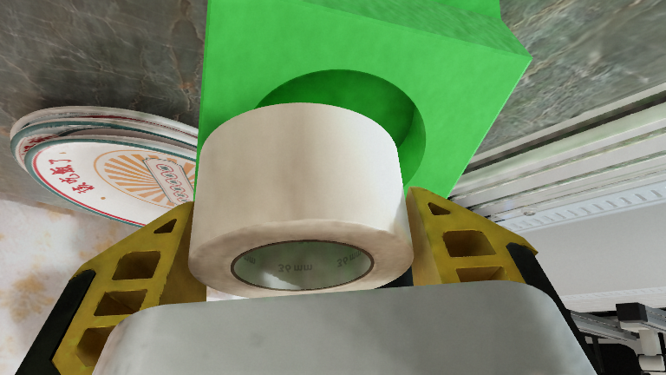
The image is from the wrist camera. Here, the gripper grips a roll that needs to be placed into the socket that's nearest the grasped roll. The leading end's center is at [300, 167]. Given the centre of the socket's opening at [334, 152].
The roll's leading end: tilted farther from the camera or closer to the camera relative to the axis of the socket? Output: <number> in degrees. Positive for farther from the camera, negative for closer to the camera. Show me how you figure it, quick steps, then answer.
Leading end at [300, 167]
30 mm back along its center line: [302, 248]
If it were straight, that would be at [301, 234]
The difference has a component of 17.9 px farther from the camera
At about 2.15 px/mm, that's 17.9 / 2.15 = 8.3 mm
Its back end leans asin(8.3 / 30) = 16° that way, so its leading end points closer to the camera
Answer: -16

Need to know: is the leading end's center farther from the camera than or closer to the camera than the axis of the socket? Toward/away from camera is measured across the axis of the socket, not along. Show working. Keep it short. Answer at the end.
Leading end at [300, 167], socket at [334, 152]
Gap along the axis ≈ 11.3 mm
Pushed straight in, it lands at [300, 146]
Its miss has a component of 7.9 px closer to the camera
Scale that way ≈ 2.16 px/mm
Offset = 7.9 / 2.16 = 3.7 mm
Answer: closer

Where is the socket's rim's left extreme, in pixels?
[242, 158]

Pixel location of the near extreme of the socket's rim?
[332, 69]

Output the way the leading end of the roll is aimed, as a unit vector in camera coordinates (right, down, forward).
[-0.06, -0.86, 0.51]

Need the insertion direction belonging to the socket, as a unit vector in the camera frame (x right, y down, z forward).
[-0.06, -0.69, 0.73]

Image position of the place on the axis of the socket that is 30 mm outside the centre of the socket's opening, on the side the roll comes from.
[340, 212]

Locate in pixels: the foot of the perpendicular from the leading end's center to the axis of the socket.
[336, 173]
